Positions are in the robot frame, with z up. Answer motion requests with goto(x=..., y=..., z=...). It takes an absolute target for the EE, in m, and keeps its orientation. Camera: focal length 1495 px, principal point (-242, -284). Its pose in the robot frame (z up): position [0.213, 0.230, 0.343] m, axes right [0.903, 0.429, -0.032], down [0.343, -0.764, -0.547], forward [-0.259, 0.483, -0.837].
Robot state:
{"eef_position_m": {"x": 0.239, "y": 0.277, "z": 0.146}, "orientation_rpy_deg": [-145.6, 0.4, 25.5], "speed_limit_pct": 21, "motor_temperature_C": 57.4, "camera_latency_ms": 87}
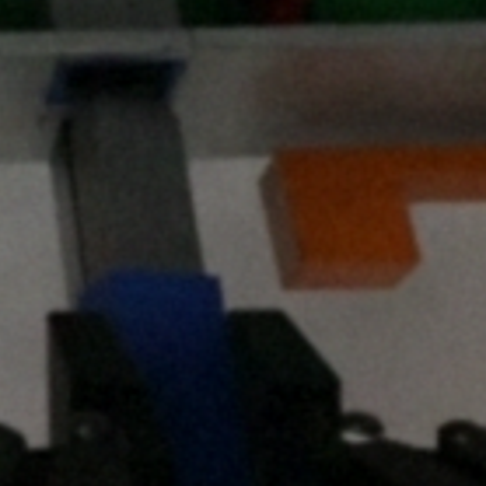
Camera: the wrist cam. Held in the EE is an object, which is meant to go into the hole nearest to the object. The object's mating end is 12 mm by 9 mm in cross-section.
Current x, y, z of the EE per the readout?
{"x": 0.239, "y": 0.277, "z": 0.146}
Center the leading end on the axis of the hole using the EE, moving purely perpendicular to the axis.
goto(x=0.239, y=0.277, z=0.146)
